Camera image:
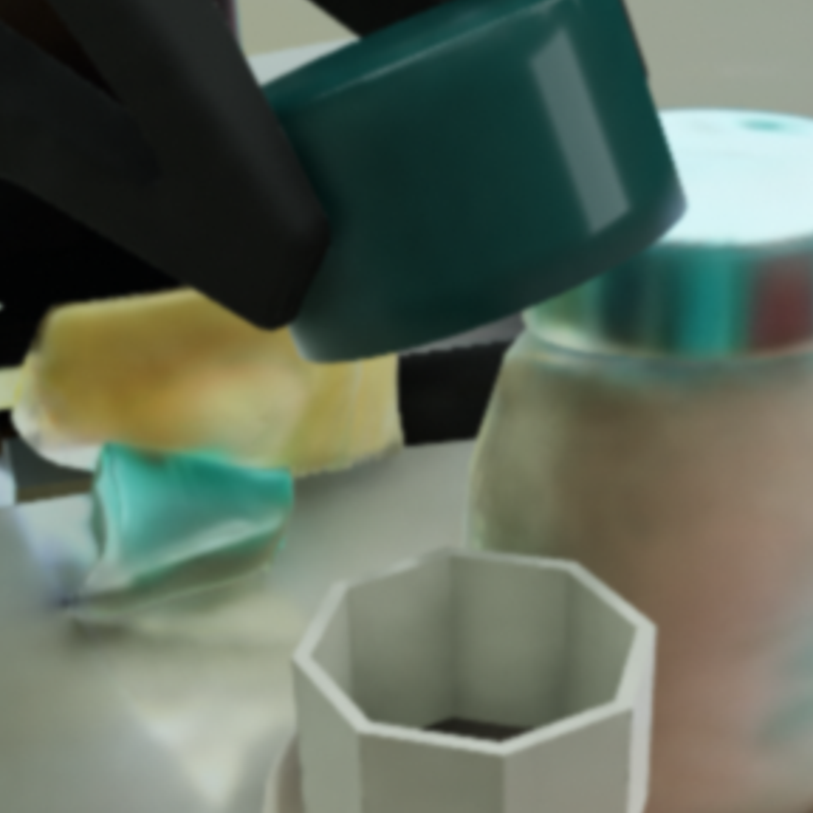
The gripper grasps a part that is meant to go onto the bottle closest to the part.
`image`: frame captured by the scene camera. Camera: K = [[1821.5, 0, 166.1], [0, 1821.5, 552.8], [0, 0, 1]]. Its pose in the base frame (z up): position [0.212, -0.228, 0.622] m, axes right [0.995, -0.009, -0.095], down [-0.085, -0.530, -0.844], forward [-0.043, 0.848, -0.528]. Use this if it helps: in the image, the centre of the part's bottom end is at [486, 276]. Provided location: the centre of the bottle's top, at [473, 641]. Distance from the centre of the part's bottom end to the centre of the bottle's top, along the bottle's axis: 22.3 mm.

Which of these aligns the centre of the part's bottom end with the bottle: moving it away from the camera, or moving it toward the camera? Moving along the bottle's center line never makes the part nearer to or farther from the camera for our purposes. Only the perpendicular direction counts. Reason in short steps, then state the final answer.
Lower end at [486, 276], bottle at [473, 641]
Gap along the axis ≈ 22.3 mm
Pushed straight on, it lands at [487, 494]
Its miss has a component of 145.9 px away from the camera
Scale that way ≈ 6.1 px/mm
Offset = 145.9 / 6.1 = 23.9 mm
=> Toward
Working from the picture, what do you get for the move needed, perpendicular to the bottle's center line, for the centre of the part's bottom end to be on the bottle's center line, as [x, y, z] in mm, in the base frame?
[-4.9, -23.4, 0.0]
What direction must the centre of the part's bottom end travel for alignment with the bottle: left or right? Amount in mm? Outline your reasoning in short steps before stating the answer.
Lower end at [486, 276], bottle at [473, 641]
Gap along the axis ≈ 22.3 mm
Pushed straight on, it lands at [487, 494]
Its miss has a component of 14.6 px right
Scale that way ≈ 11.44 px/mm
Offset = 14.6 / 11.44 = 1.3 mm
=> 1.3 mm left
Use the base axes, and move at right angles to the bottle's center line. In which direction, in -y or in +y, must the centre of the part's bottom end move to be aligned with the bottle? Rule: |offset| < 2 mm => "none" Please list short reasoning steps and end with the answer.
Move right ≈ -1.3 mm, along [0.99, -0.15, 0.00]
Move away from the camera ≈ -23.9 mm, along [0.15, 0.99, 0.00]
y: -1.3 × -0.15 + -23.9 × 0.99 = -23.5 mm
=> -y
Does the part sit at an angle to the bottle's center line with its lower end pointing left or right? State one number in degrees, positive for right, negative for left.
20
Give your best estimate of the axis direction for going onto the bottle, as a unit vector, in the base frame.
[0.00, 0.00, -1.00]
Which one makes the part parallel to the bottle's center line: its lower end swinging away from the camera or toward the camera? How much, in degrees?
12° away
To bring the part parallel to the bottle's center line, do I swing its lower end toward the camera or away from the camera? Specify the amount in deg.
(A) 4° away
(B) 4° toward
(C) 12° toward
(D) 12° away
D
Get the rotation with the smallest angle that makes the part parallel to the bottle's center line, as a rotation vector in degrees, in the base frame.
[14, 18, 0]
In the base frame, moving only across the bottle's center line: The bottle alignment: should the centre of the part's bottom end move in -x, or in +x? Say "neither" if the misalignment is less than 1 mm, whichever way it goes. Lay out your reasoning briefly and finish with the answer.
Move right ≈ -1.3 mm, along [0.99, -0.15, 0.00]
Move away from the camera ≈ -23.9 mm, along [0.15, 0.99, 0.00]
x: -1.3 × 0.99 + -23.9 × 0.15 = -4.9 mm
=> -x
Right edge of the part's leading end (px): [687, 200]
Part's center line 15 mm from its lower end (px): [426, 114]
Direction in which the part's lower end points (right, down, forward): [0.39, 0.88, 0.27]
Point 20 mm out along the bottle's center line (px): [471, 430]
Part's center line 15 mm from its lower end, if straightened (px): [486, 109]
